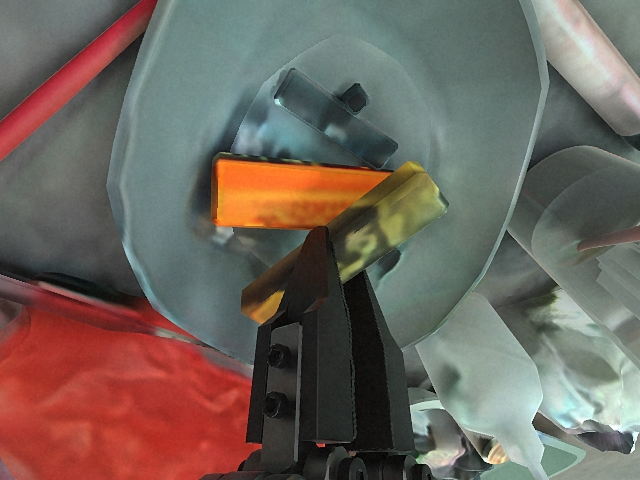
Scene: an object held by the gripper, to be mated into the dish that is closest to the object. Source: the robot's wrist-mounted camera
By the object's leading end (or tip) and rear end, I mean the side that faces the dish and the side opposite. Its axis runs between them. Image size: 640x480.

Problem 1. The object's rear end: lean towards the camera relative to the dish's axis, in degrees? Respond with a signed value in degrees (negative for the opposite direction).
-1

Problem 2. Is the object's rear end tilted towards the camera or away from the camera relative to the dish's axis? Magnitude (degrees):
1° away

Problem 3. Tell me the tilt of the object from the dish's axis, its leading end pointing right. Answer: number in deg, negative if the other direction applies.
1

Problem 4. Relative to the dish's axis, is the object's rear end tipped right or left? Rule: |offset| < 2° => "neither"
neither

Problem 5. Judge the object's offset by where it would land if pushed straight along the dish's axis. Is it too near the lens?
No

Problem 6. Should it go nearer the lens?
Yes
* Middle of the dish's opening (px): (343, 221)
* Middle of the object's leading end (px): (333, 247)
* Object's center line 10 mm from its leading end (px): (338, 267)
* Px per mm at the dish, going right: 3.0
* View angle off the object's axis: 39°
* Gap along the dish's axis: 2.9 mm
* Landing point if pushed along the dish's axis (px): (332, 242)
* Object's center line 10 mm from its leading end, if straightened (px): (339, 266)
